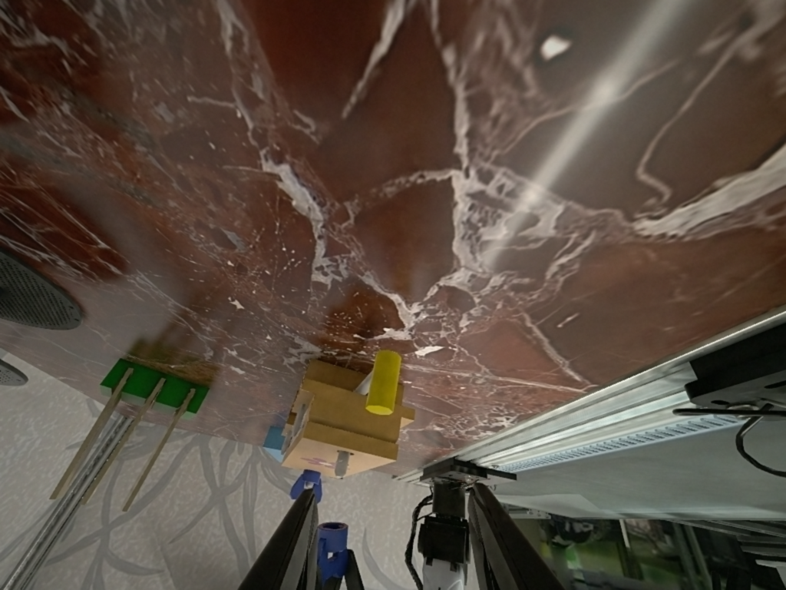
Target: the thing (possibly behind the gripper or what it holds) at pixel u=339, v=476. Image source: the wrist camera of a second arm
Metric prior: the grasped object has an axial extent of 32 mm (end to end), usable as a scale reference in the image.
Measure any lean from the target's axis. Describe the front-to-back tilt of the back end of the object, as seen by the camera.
Leaning away from the camera
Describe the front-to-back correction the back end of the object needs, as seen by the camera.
Leaning toward the camera
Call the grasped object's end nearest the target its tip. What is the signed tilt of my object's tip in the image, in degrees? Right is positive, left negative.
-8.5°
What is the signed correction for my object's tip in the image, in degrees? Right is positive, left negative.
8.5°
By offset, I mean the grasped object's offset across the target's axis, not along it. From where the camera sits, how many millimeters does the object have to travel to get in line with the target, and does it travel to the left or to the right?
4 mm, to the left
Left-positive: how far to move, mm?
4 mm
